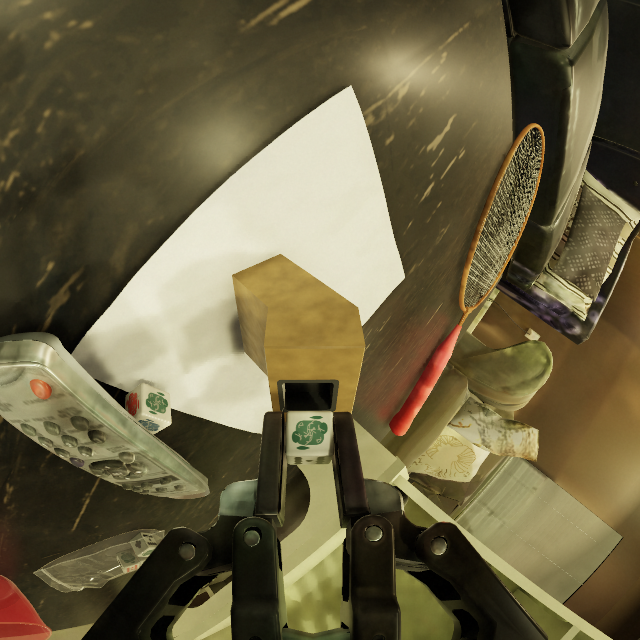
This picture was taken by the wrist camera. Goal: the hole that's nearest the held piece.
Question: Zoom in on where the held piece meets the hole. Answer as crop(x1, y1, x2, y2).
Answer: crop(230, 330, 390, 490)
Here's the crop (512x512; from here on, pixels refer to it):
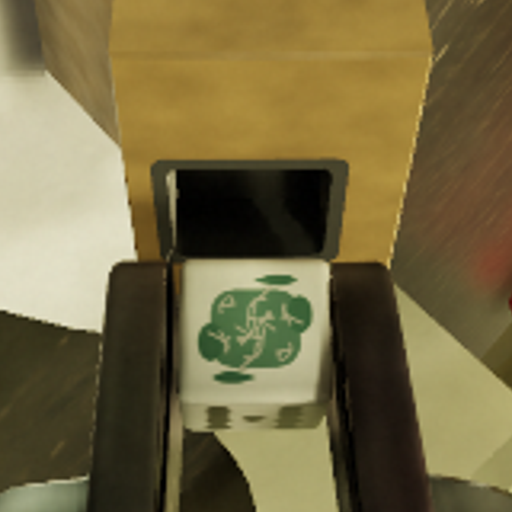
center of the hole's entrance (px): (249,215)
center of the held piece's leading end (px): (253,280)
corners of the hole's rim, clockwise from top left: (166,168), (333,168), (323,255), (174,256)
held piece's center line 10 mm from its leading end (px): (254,365)
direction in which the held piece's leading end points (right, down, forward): [-0.03, -0.81, 0.59]
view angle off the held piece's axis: 71°
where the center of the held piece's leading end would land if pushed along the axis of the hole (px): (251,187)

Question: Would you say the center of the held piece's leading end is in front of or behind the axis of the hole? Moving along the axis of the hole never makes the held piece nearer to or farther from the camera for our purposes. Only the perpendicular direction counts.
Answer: in front

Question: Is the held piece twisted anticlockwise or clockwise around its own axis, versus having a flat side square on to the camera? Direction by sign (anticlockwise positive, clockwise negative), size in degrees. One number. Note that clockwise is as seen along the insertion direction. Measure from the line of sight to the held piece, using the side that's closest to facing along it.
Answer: -2

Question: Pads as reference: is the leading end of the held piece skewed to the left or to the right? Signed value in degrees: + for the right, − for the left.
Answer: 0

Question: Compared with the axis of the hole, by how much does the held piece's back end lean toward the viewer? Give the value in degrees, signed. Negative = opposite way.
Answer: -11

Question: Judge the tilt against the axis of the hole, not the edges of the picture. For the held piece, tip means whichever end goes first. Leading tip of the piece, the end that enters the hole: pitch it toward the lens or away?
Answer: Away

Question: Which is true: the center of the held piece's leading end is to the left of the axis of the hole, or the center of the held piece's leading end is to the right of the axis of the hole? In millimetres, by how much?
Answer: 0 mm

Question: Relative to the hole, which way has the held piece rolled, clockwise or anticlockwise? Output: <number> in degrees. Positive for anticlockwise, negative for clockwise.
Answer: -1
